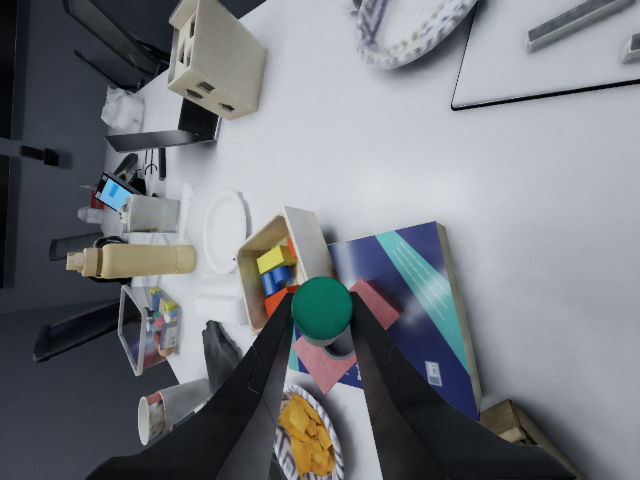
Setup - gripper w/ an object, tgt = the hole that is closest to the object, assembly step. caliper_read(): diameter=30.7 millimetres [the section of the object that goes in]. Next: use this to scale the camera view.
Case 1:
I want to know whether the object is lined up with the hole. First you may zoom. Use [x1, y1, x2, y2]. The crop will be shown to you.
[240, 250, 390, 400]
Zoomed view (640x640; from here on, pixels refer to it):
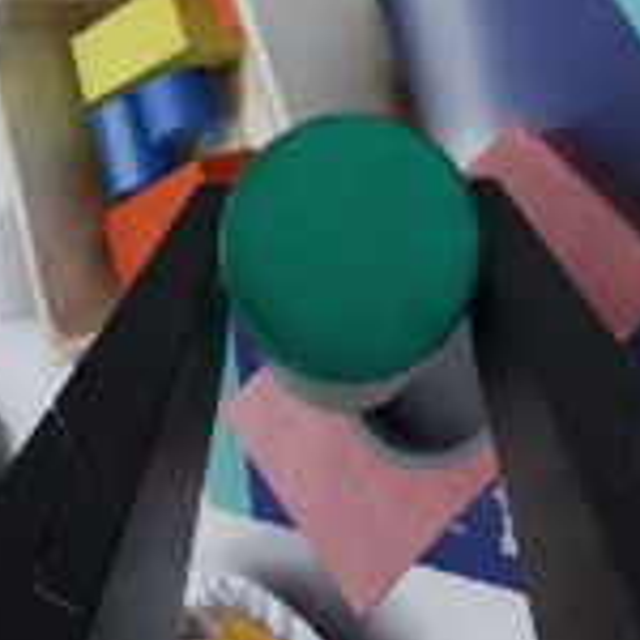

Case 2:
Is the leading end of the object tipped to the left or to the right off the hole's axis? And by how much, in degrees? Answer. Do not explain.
Left, 12 degrees

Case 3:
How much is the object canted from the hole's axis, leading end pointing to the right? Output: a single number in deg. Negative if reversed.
-12

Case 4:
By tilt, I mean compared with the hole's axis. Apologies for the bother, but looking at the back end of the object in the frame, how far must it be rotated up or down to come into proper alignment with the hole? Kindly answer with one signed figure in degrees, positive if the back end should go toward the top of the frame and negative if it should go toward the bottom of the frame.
-8°

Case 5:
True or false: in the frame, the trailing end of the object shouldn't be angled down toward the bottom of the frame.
False

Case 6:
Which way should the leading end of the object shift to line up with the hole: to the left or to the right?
Right

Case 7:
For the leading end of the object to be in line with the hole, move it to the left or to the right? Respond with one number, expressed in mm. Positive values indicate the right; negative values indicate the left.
8.8

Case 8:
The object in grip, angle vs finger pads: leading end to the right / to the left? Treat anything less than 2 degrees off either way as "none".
none

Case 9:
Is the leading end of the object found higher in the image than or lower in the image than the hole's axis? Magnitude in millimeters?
Higher, 9.1 mm

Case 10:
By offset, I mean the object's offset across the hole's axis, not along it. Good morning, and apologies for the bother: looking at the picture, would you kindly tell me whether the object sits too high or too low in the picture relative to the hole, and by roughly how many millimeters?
Too high, by 9.1 mm

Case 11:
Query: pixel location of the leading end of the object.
x=343, y=314

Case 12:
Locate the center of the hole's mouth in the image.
x=422, y=367

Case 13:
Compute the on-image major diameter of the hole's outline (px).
172 px

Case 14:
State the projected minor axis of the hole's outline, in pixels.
153 px

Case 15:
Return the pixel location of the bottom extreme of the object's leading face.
x=343, y=415

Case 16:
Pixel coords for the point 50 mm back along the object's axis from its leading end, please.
x=343, y=243

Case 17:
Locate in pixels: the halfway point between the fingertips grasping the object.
x=339, y=203

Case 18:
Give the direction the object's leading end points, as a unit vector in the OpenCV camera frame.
[0.00, 0.53, 0.85]

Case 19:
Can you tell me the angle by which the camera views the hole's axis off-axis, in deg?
7 degrees

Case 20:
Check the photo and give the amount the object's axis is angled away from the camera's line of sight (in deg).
9 degrees

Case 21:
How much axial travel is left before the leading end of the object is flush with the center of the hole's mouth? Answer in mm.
Hard to tell from nearly end-on: about 33 to 53 mm. A look from the side would settle it.

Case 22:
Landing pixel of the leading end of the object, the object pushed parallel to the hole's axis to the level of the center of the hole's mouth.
x=379, y=320

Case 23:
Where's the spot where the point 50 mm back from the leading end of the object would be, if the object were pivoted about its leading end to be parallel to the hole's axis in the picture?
x=259, y=300
